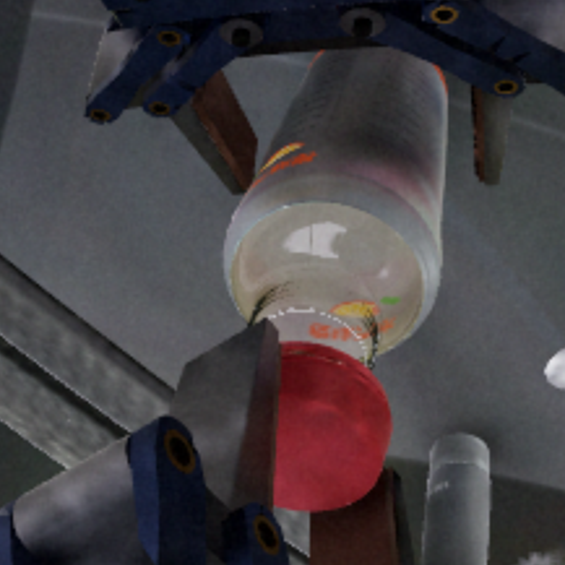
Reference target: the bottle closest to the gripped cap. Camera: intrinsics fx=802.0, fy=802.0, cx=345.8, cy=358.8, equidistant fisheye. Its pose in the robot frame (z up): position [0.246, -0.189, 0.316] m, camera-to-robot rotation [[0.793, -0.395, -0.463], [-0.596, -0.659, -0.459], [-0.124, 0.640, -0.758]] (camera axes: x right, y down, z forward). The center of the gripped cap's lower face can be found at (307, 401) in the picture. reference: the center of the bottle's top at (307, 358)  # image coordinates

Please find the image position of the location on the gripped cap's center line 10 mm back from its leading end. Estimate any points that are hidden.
(300, 433)

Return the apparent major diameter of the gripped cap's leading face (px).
165

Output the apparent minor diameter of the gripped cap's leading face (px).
117

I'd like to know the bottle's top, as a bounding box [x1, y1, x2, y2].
[246, 307, 370, 404]

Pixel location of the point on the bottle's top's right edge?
(369, 373)

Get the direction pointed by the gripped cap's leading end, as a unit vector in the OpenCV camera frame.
[0.12, -0.65, 0.75]

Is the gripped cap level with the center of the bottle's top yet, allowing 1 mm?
No

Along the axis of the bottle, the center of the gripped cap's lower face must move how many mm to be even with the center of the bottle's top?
11.5 mm

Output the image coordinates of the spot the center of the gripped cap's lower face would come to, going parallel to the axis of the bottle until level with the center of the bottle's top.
(315, 368)

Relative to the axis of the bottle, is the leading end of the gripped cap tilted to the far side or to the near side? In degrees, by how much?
0.9° to the near side

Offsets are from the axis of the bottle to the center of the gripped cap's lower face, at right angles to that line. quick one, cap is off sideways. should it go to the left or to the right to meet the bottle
to the left

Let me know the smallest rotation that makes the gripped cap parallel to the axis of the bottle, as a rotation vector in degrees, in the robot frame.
[-1, 1, 0]

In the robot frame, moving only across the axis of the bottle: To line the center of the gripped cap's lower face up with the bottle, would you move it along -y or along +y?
+y

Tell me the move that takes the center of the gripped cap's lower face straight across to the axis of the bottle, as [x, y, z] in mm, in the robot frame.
[0.5, 3.4, 0.0]

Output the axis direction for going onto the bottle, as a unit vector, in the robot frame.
[0.00, 0.00, -1.00]

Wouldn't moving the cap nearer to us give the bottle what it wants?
Yes

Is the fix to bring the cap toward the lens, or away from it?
Toward the lens, 2.6 mm.

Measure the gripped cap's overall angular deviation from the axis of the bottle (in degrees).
0.9
